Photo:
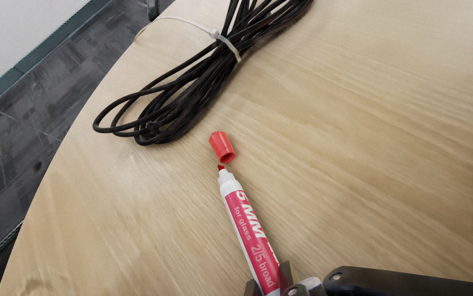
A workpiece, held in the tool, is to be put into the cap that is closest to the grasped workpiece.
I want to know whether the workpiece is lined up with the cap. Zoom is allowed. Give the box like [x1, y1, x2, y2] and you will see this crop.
[170, 140, 270, 240]
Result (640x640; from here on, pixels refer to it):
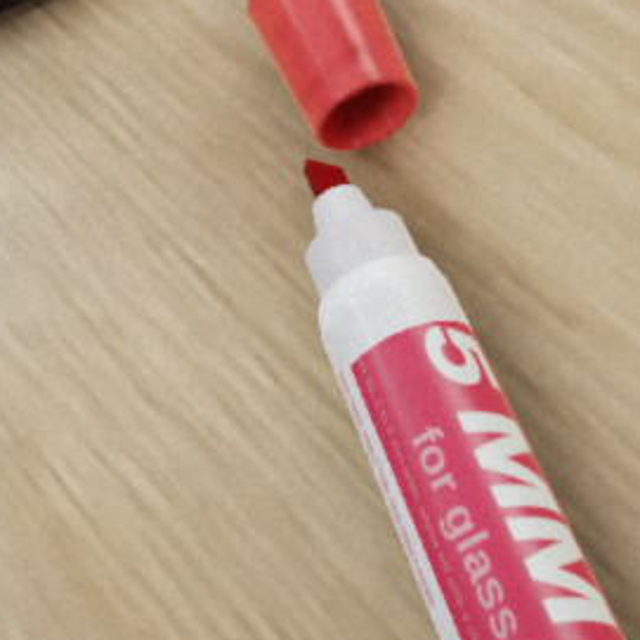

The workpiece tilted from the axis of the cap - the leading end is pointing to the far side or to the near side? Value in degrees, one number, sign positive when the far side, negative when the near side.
3.2

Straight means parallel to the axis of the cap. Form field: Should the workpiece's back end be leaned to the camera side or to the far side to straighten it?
The back end should be leaned 3.2° to the far side.

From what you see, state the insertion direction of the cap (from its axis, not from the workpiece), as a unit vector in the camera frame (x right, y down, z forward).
[-0.40, -0.74, 0.55]

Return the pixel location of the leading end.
(313, 163)

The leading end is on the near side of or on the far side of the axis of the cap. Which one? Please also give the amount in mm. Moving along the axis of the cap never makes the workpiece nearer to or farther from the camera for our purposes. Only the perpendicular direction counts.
Near side, 6 mm

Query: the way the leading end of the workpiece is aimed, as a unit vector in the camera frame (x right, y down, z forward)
[-0.38, -0.71, 0.59]

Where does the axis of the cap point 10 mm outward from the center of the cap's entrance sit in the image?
(396, 174)

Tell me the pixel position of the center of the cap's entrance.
(367, 116)

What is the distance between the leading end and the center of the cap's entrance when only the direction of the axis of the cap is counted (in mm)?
6 mm

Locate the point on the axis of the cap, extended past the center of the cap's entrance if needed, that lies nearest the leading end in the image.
(386, 153)

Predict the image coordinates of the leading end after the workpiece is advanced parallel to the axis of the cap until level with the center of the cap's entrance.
(295, 124)
